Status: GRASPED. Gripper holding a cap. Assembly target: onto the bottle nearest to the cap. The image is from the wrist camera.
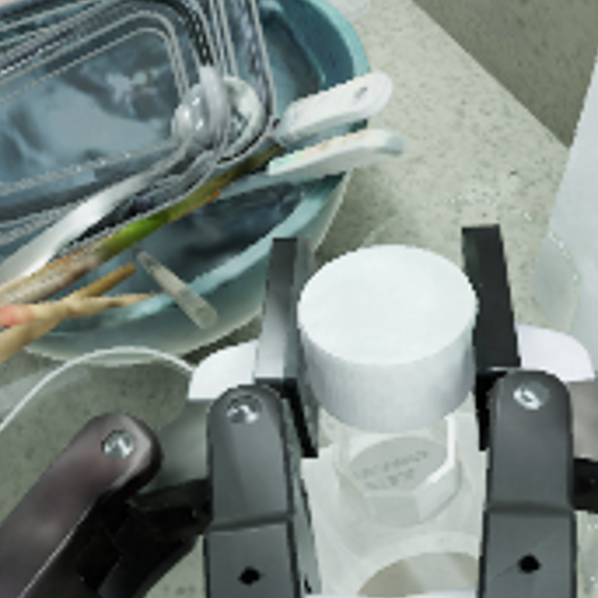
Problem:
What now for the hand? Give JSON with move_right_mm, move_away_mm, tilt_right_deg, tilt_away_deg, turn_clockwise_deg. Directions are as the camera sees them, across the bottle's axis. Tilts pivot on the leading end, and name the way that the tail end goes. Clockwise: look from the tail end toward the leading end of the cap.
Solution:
{"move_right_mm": -2.1, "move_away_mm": -6.2, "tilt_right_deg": -2, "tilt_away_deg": -12, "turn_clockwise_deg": 0}
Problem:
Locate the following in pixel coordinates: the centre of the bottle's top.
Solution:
(394, 441)
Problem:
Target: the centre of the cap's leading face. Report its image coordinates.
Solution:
(392, 368)
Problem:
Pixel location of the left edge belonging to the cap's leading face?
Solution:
(308, 378)
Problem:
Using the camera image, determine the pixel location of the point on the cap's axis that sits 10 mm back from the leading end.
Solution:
(388, 329)
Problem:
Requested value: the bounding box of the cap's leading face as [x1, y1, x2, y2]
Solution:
[308, 310, 477, 434]
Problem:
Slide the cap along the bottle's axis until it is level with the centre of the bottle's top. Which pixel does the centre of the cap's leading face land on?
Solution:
(400, 411)
